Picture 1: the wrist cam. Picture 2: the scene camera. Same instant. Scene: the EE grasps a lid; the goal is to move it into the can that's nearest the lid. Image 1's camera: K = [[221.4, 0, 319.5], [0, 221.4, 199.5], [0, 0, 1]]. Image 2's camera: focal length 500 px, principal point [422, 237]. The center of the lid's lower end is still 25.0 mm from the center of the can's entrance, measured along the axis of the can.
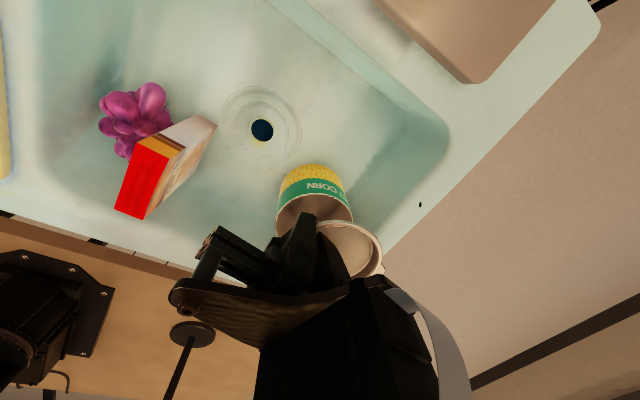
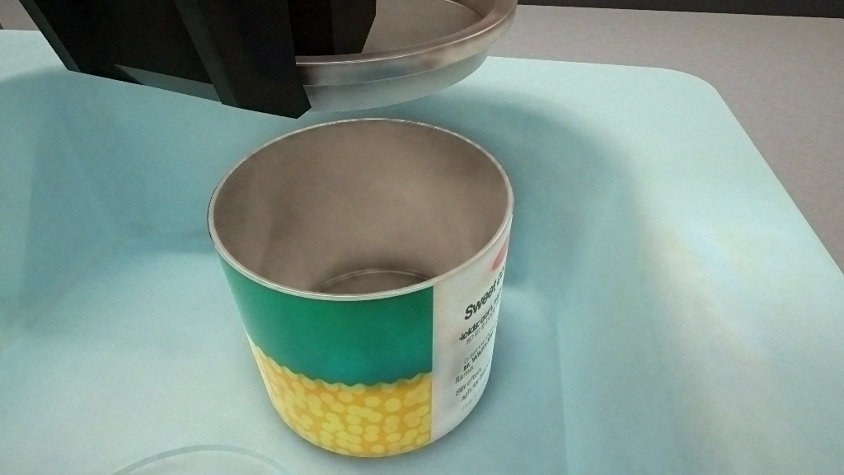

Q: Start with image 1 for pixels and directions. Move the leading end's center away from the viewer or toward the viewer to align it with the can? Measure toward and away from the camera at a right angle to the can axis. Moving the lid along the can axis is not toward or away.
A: toward
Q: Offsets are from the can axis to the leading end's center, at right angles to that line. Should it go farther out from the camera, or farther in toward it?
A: Farther in toward the camera, 2.9 mm.
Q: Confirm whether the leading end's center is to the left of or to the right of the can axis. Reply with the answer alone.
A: right
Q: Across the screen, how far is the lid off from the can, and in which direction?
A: 10.9 mm to the right
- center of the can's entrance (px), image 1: [314, 227]
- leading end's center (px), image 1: [332, 252]
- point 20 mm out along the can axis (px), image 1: [315, 245]
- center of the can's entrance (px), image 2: [363, 187]
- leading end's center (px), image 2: [343, 42]
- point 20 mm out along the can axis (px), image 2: [354, 93]
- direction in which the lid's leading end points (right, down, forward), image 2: [0.01, 0.75, 0.66]
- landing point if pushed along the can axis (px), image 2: [355, 158]
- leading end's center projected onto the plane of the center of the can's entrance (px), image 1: [328, 228]
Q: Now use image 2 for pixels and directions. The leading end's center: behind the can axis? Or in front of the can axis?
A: behind
